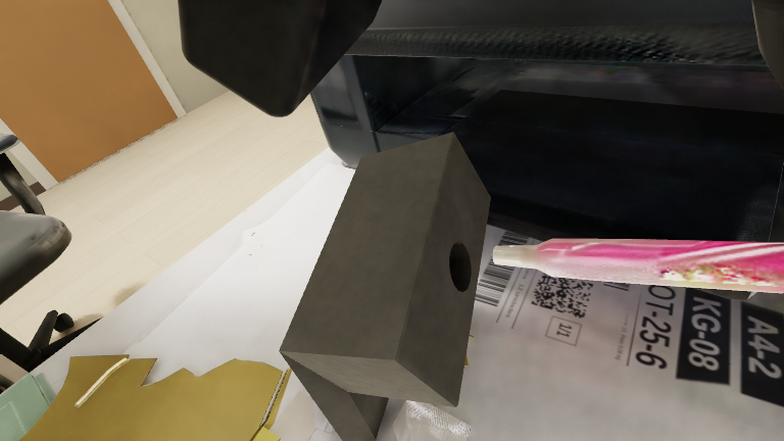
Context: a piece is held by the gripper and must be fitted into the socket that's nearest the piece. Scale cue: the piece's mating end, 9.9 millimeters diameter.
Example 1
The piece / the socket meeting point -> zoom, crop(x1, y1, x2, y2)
crop(410, 170, 680, 440)
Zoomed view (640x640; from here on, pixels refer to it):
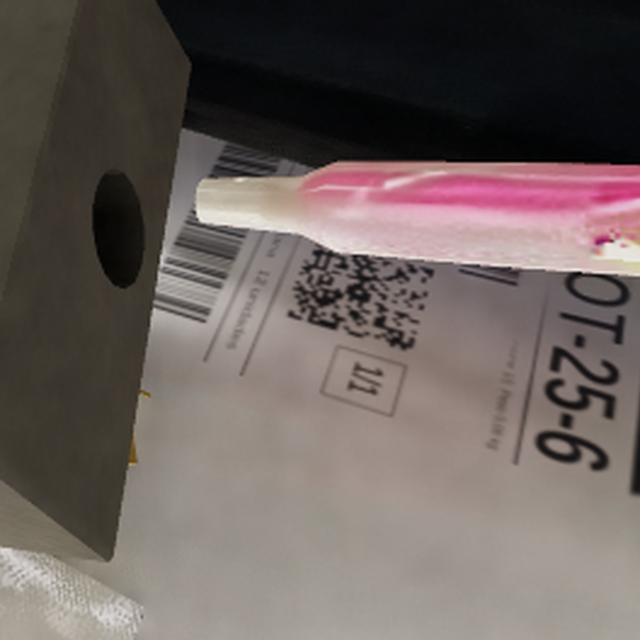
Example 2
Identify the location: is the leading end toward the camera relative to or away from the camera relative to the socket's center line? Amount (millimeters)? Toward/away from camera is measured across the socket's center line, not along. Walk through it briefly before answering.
Leading end at [204, 200], socket at [119, 228]
Gap along the axis ≈ 12.7 mm
Pushed straight in, it lands at [107, 208]
Its miss has a component of 10.9 px toward the camera
Scale that way ≈ 3.41 px/mm
Offset = 10.9 / 3.41 = 3.2 mm
Answer: Toward, 3.2 mm
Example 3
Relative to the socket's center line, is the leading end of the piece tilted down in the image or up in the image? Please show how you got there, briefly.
Leading end at [204, 200]
30 mm back along its center line: [491, 213]
If it were straight, that would be at [490, 177]
The difference has a component of 36.6 px down in the image
At about 10.05 px/mm, that's 36.6 / 10.05 = 3.6 mm
Its back end leans asin(3.6 / 30) = 7° that way, so its leading end points up in the image
Answer: Up
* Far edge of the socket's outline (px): [144, 225]
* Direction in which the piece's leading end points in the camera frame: [-0.80, 0.01, 0.60]
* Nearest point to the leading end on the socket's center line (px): [215, 221]
